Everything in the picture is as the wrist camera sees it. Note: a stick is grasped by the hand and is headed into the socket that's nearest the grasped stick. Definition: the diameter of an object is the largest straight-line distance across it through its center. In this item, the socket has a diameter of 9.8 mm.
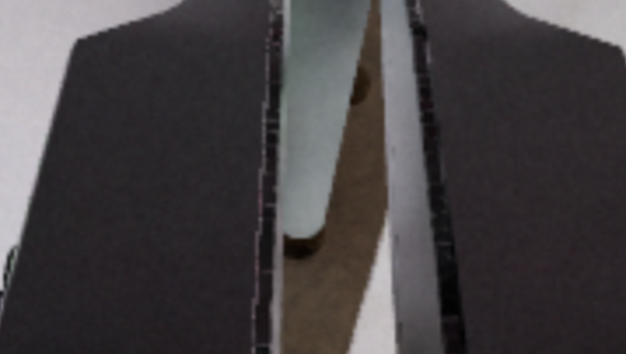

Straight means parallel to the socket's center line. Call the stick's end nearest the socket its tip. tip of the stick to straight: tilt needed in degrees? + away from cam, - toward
-15°
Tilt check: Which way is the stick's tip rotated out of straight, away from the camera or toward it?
The tip is rotated 15° away from the camera.
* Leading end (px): (300, 215)
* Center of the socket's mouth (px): (296, 233)
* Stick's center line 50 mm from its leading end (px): (312, 118)
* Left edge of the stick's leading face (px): (276, 213)
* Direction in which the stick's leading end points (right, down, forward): [-0.02, 0.21, 0.98]
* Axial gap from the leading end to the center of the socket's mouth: 6.3 mm
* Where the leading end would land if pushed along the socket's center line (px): (298, 234)
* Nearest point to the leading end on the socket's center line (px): (298, 214)
